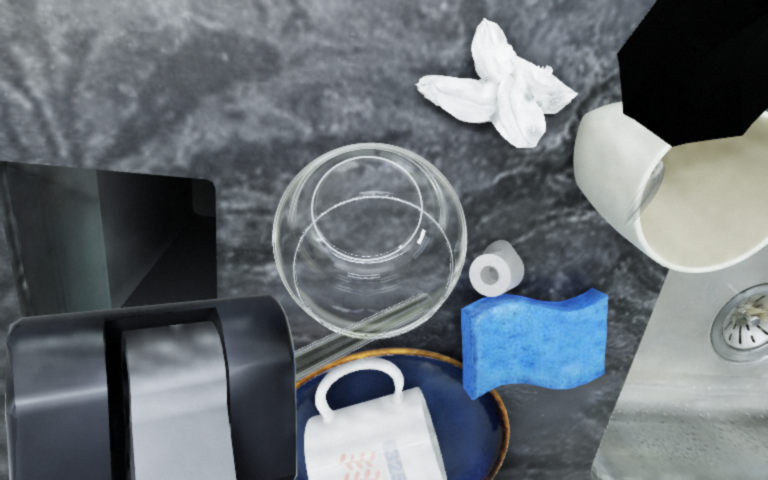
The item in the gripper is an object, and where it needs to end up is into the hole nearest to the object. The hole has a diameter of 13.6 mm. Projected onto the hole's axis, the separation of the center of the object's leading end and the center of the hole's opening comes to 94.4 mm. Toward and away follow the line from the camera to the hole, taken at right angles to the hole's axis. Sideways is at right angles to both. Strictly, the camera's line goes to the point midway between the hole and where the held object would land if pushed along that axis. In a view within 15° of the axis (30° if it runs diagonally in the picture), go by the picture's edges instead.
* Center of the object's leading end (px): (425, 301)
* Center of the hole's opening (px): (489, 275)
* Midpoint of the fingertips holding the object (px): (118, 423)
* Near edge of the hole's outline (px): (497, 271)
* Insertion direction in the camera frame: [0.53, -0.09, 0.84]
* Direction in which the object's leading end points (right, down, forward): [0.52, -0.12, 0.85]
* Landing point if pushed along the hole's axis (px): (487, 276)
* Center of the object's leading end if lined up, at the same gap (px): (427, 300)

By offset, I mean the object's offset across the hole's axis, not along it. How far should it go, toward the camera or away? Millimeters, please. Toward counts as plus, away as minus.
+1.8 mm

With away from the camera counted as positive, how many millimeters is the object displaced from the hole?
1.8 mm

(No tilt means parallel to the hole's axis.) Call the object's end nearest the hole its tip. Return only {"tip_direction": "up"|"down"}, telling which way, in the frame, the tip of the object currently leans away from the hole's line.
{"tip_direction": "up"}
